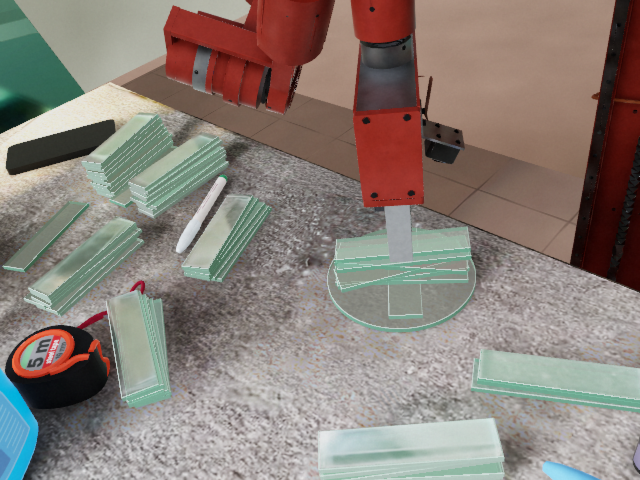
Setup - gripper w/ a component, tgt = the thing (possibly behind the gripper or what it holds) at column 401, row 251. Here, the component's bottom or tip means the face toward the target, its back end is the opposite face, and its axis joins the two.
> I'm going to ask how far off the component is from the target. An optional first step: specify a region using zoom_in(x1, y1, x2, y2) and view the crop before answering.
zoom_in(260, 140, 500, 380)
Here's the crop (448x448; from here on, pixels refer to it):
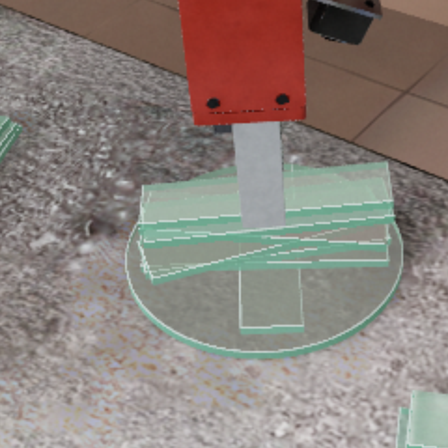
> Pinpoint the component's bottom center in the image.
(263, 199)
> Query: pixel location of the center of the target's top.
(264, 208)
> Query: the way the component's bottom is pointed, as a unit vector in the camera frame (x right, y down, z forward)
[0.20, 0.76, 0.62]
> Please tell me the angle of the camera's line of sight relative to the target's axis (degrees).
48.9 degrees
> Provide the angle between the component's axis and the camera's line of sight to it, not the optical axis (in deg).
49.2 degrees
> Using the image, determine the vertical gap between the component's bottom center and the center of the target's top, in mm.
6.3 mm
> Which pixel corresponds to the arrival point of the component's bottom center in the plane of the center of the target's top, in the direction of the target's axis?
(264, 209)
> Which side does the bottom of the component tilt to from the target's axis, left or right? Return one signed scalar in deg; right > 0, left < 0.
+4.1
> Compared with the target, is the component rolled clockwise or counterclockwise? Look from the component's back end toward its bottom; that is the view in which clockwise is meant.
clockwise
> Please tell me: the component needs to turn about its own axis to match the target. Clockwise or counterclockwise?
counterclockwise
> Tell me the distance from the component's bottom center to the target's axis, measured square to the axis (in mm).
0.1 mm
